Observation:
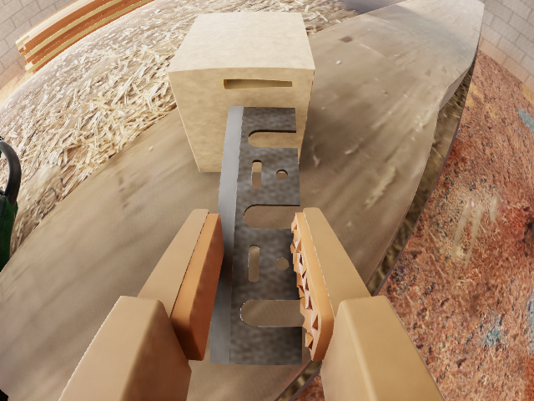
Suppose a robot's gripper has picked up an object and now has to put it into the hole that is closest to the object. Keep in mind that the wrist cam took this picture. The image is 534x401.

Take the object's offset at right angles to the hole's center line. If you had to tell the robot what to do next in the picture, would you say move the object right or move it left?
I'd say move it left.
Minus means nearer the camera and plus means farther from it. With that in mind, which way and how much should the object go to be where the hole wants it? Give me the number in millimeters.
-4.1 mm
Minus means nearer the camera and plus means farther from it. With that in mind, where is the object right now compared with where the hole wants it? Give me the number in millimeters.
+4.1 mm
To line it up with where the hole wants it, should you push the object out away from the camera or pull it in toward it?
Pull in
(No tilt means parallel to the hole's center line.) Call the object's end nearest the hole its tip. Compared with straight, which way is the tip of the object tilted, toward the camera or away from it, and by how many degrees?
Toward the camera, 6°
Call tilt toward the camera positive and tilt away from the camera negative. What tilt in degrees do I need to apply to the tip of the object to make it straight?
-6°
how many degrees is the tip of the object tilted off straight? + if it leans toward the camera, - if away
+6°
